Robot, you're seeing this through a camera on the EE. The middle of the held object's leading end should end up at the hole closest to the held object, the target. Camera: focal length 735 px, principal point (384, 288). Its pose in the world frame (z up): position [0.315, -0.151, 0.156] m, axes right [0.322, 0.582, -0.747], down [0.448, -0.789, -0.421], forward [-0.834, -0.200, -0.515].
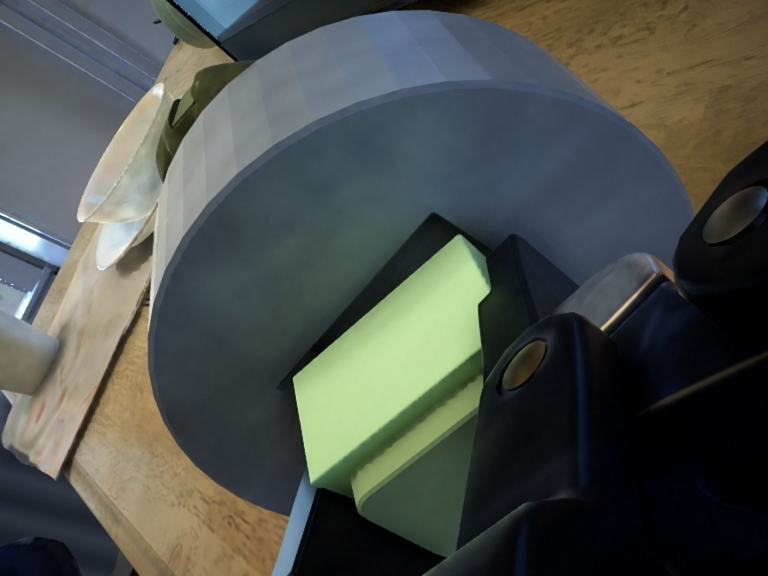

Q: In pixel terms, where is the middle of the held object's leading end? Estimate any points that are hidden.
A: (442, 360)

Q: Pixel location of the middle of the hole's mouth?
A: (439, 352)

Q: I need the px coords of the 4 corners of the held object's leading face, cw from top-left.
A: (291, 377), (459, 232), (581, 345), (428, 462)

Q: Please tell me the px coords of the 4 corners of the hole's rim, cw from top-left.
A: (433, 210), (596, 318), (445, 460), (274, 388)

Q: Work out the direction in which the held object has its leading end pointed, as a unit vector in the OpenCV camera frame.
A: [-0.21, -0.58, 0.79]

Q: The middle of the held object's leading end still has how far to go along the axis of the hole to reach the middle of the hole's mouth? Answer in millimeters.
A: 5.0 mm

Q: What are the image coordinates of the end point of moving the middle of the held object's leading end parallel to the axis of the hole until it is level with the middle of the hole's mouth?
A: (433, 339)

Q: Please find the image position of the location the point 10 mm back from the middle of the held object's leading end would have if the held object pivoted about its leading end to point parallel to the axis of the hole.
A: (462, 408)

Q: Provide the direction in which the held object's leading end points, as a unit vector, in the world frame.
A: [-0.98, 0.18, 0.00]

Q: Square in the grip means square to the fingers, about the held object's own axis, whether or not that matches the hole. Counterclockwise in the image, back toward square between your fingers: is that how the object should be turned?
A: Yes

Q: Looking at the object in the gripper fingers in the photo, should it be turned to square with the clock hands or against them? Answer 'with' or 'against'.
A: against

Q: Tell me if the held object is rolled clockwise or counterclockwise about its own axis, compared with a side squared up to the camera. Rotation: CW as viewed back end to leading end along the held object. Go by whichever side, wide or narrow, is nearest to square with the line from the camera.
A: counterclockwise

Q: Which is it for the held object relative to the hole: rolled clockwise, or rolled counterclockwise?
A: clockwise

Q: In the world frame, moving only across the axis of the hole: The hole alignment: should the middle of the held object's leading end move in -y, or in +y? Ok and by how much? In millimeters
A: -y, 1.5 mm

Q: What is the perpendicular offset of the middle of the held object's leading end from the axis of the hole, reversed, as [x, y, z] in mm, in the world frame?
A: [-0.3, -1.5, -2.8]

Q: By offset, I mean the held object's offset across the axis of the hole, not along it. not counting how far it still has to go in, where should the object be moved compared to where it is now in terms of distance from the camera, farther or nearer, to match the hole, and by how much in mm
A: farther, 3.2 mm

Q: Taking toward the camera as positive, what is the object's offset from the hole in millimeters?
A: 3.2 mm
